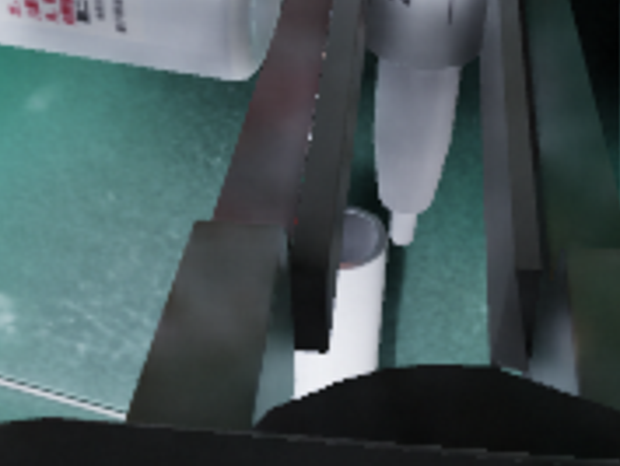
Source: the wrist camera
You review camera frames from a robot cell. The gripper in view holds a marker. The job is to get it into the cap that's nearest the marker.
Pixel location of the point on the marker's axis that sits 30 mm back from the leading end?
(420, 56)
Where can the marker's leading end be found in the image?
(401, 242)
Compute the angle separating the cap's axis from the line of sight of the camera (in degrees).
48°
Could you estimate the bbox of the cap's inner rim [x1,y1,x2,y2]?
[303, 211, 376, 261]
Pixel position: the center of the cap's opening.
(340, 235)
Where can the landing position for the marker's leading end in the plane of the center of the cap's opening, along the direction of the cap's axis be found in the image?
(397, 287)
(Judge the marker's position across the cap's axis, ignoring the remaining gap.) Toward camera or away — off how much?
10 mm toward the camera.
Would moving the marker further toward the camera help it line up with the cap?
No
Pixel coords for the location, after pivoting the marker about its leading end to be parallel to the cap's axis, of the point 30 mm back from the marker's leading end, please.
(416, 57)
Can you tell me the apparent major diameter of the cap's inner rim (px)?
73 px
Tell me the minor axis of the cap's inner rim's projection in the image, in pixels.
51 px
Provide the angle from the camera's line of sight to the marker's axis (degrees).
48°
